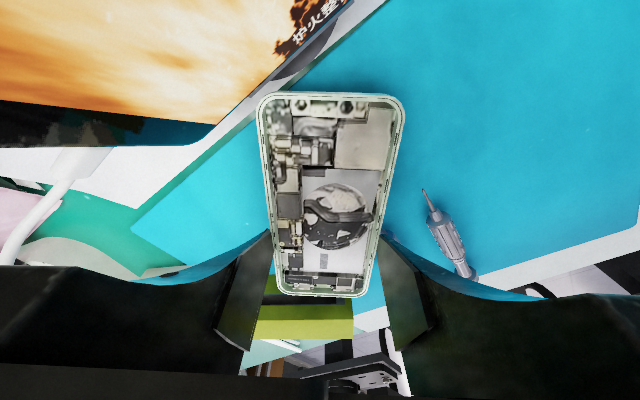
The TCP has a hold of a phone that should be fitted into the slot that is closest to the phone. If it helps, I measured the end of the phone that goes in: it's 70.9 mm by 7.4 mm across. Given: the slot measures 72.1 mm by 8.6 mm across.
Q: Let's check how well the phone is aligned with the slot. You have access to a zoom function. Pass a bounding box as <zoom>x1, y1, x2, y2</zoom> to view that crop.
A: <zoom>190, 30, 480, 320</zoom>
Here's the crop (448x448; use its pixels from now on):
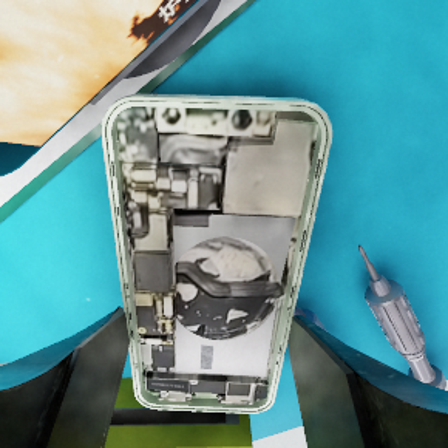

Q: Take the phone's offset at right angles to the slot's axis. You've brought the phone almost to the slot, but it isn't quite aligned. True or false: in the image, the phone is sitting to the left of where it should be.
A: False

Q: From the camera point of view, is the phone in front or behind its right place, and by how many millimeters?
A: In front, 6.7 mm

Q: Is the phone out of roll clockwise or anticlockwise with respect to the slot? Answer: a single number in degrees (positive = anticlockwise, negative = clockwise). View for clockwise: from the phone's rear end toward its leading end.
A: -1

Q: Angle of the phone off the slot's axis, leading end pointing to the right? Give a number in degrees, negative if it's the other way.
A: -7

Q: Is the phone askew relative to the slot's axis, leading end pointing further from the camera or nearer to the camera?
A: Nearer

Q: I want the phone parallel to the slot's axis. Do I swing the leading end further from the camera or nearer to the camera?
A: Further

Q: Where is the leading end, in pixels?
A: (203, 405)

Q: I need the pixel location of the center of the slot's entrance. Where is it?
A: (161, 416)

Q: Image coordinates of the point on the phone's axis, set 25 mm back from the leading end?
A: (204, 374)

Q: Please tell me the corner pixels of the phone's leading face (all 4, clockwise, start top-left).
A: (149, 397), (257, 402), (259, 415), (147, 409)

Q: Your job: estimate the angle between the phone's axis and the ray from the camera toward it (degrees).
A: 35

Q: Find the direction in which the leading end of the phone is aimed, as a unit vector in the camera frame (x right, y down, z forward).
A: [-0.03, 0.85, 0.52]

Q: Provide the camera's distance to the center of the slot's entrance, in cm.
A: 20.2 cm

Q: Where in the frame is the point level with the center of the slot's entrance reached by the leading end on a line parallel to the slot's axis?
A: (204, 416)
